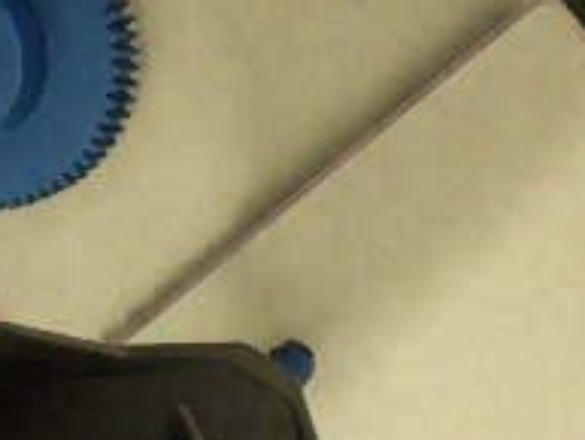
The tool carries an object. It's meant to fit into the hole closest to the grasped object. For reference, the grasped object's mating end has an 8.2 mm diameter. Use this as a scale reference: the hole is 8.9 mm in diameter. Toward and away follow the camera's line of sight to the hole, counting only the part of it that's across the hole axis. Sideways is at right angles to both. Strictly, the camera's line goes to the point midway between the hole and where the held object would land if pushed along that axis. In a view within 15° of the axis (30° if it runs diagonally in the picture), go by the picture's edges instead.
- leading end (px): (289, 365)
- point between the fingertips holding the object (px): (234, 391)
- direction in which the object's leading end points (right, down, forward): [0.25, -0.26, 0.93]
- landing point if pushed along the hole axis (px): (291, 361)

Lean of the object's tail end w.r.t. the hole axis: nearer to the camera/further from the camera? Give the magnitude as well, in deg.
Hard to tell from this view: probably between 25° nearer and 12° further. A closer look or another angle would help.
